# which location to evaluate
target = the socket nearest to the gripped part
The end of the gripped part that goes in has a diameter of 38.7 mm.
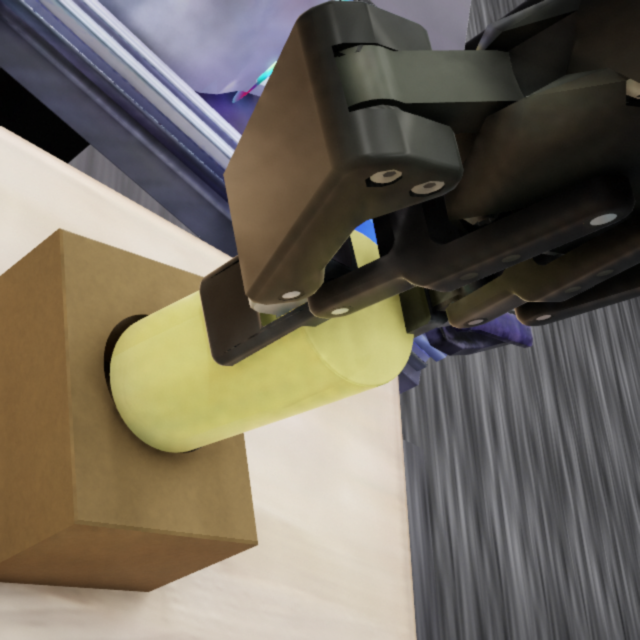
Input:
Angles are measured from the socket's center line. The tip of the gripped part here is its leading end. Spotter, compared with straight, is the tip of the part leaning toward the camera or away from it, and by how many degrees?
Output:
Away from the camera, 9°

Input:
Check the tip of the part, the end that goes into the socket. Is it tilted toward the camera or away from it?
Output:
Away from it

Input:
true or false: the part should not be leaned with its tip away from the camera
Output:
true

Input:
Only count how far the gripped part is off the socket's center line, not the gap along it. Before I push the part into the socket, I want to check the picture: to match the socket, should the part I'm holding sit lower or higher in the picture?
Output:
higher

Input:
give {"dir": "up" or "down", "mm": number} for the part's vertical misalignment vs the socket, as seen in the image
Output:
{"dir": "down", "mm": 0.9}

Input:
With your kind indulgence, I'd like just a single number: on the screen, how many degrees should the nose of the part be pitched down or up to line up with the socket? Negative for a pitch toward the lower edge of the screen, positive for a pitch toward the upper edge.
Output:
-4°

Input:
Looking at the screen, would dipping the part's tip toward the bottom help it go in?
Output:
Yes

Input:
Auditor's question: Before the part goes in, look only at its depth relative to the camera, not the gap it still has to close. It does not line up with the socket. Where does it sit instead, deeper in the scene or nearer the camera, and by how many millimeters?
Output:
Nearer the camera, 3.5 mm

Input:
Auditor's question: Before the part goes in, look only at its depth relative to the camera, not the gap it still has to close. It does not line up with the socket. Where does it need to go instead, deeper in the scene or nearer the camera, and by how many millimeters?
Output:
Deeper in the scene, 3.5 mm
